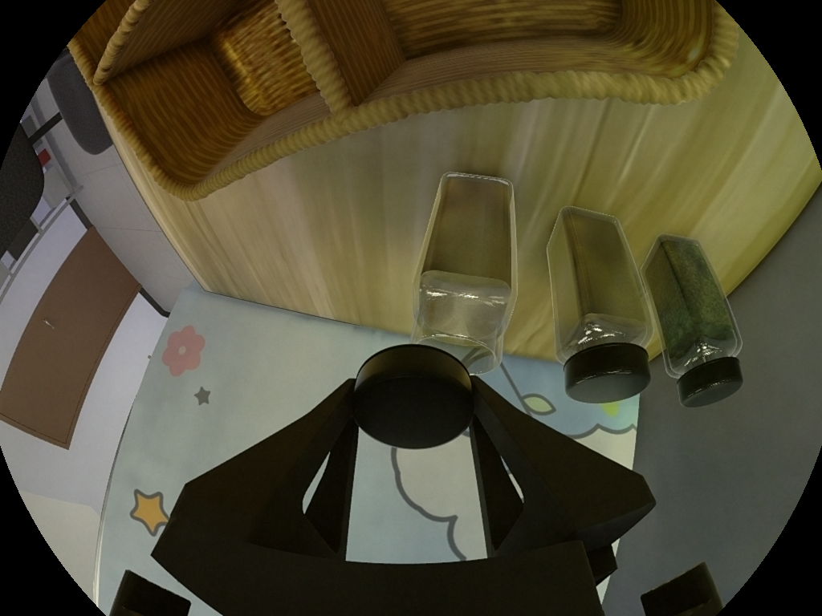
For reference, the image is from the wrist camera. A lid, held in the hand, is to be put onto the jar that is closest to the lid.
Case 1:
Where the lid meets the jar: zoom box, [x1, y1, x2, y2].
[360, 250, 600, 490]
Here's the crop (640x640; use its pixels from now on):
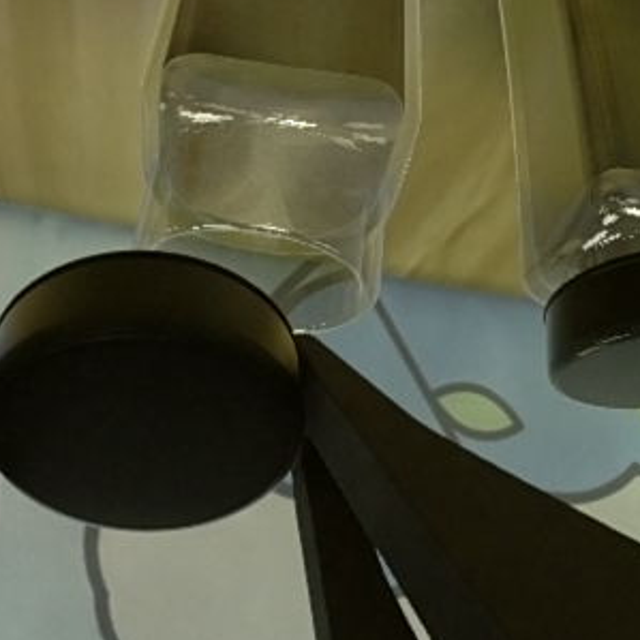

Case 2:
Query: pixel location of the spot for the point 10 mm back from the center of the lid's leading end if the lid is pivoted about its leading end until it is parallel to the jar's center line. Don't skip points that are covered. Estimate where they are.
[129, 441]

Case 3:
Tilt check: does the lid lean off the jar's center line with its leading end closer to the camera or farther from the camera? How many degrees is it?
farther, 28°

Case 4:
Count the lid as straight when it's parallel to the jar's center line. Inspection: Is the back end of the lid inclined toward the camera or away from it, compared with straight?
The back end is inclined 28° toward the camera.

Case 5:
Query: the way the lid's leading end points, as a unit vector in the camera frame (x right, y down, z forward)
[0.04, -0.48, 0.87]

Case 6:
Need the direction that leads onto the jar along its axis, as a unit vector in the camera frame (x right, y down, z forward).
[0.21, -0.81, 0.54]

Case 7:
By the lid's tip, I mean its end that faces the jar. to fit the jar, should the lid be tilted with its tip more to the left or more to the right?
right

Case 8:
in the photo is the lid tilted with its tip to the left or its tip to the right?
left

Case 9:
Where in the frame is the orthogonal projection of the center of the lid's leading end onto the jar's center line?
[236, 391]

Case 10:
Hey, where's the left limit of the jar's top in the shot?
[128, 266]

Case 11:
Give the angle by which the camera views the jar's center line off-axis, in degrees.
65°

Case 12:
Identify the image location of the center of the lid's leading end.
[144, 373]

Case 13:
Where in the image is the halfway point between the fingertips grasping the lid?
[141, 372]

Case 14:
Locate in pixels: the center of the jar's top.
[253, 288]

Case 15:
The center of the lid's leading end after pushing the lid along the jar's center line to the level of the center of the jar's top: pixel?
[166, 272]

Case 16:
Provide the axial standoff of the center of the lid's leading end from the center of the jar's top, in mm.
16 mm
